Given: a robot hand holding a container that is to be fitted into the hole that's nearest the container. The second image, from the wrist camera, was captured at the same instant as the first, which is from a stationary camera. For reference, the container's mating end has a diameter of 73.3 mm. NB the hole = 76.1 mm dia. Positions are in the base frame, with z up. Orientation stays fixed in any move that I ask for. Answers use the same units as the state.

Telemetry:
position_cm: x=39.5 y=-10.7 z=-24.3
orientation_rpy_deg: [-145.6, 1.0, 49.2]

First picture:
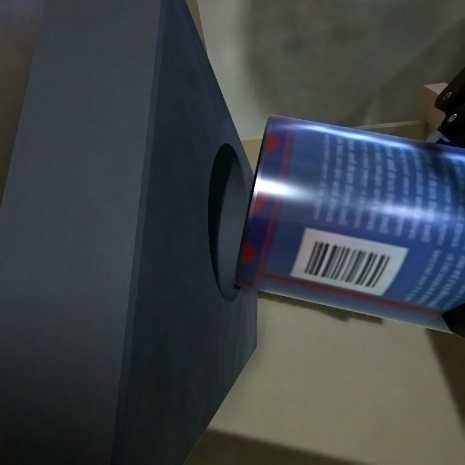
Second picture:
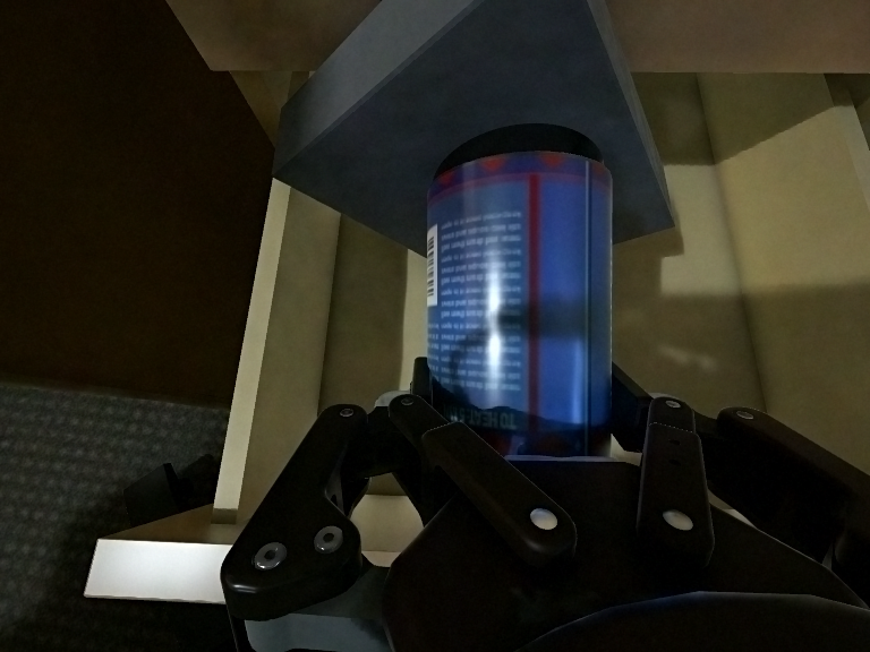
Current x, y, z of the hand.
x=39.5 y=-10.7 z=-24.3
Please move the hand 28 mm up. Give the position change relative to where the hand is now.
x=0.0 y=0.0 z=2.8
